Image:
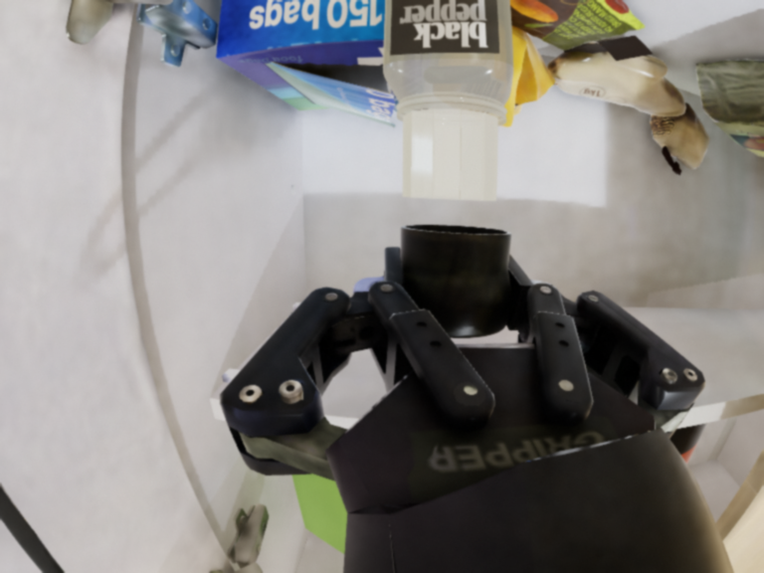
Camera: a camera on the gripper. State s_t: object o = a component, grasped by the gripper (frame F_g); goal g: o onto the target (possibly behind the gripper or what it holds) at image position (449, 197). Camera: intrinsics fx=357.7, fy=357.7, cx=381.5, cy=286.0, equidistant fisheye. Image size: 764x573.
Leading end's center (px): (456, 228)
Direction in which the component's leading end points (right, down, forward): [0.01, -0.97, -0.24]
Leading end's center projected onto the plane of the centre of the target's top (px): (457, 198)

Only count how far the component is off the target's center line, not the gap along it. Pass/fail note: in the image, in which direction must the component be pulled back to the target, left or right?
Left

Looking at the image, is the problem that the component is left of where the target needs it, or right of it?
It's right of it.

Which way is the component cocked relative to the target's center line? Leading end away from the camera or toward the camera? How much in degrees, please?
Away, 2°
